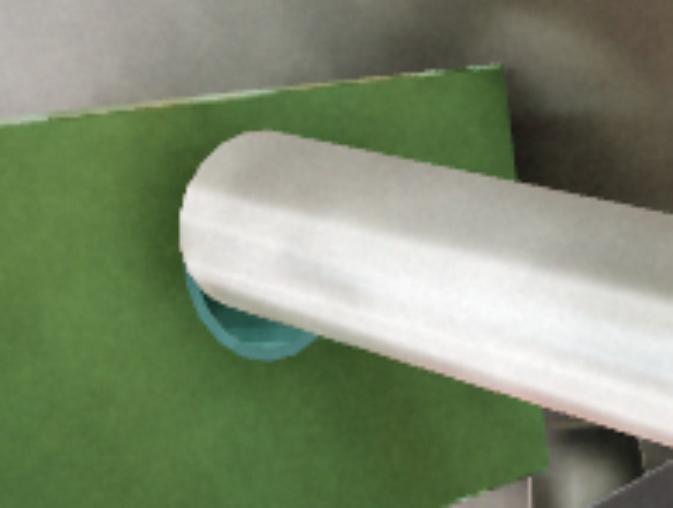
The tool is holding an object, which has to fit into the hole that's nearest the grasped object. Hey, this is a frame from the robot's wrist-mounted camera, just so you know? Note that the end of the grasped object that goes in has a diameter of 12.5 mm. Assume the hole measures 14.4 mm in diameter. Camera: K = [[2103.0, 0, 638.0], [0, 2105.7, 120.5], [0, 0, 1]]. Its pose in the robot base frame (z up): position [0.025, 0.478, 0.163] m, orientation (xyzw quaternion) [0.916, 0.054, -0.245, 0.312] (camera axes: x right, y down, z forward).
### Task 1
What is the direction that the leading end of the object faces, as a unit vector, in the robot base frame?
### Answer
[-0.94, -0.29, -0.21]
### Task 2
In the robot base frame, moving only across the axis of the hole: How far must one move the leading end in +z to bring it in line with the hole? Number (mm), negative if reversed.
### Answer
-3.3
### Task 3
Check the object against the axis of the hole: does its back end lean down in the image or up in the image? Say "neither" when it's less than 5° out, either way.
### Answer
Down
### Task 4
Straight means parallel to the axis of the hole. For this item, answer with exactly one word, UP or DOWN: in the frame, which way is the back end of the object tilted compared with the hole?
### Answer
DOWN
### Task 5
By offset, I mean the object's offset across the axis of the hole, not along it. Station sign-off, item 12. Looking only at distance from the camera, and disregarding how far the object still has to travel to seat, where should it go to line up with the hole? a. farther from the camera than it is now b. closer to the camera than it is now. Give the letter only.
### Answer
a
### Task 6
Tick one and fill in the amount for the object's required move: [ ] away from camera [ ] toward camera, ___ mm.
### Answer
Away from camera, 5.5 mm
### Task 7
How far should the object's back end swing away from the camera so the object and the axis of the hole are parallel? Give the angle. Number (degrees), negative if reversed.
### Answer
+7
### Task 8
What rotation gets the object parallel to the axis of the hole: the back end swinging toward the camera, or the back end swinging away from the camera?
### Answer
Away
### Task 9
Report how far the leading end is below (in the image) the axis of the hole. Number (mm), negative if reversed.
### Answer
-2.4
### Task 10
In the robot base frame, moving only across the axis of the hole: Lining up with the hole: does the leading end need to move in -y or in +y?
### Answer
-y
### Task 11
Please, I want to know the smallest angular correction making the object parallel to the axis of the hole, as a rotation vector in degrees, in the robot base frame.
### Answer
[-4, 11, 5]
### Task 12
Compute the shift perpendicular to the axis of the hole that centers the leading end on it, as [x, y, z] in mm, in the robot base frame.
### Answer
[1.9, -4.7, -3.3]
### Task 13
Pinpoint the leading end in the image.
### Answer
[244, 216]
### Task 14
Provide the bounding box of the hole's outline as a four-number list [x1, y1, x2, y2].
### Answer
[192, 150, 339, 347]
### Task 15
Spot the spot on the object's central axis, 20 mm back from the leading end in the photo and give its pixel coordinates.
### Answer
[423, 263]
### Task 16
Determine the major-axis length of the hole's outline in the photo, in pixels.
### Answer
197
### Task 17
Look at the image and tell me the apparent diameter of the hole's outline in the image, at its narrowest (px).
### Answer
146
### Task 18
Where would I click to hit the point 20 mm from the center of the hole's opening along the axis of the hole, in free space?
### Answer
[471, 241]
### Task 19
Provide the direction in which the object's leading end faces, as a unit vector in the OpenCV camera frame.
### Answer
[-0.70, -0.12, 0.70]
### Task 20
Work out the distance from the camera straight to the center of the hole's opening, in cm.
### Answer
15.7 cm
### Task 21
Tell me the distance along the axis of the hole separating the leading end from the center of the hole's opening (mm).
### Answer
3.7
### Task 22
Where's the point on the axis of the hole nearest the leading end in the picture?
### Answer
[303, 247]
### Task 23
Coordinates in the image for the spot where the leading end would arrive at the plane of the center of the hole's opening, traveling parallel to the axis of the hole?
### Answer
[210, 218]
